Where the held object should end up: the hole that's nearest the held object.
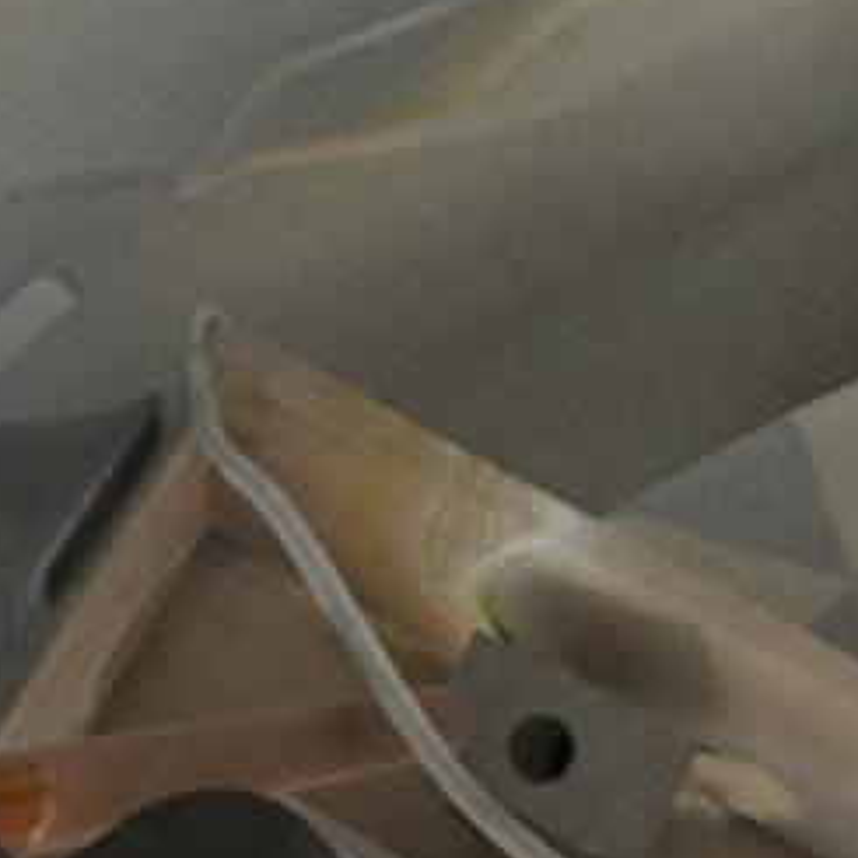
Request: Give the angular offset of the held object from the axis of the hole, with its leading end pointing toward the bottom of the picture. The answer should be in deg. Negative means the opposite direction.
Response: -8
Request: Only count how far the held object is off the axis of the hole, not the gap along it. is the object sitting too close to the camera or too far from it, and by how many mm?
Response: too far from the camera, 3.4 mm
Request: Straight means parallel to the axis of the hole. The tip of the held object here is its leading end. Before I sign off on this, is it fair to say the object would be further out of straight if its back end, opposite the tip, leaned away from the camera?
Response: No
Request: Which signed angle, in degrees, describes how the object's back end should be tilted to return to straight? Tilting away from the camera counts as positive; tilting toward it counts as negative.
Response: +10°
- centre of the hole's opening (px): [540, 749]
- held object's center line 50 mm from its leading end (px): [322, 742]
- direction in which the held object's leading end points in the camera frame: [0.39, 0.07, 0.92]
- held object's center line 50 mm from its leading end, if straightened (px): [280, 664]
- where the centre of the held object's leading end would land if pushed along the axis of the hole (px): [518, 747]
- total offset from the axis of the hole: 3.5 mm
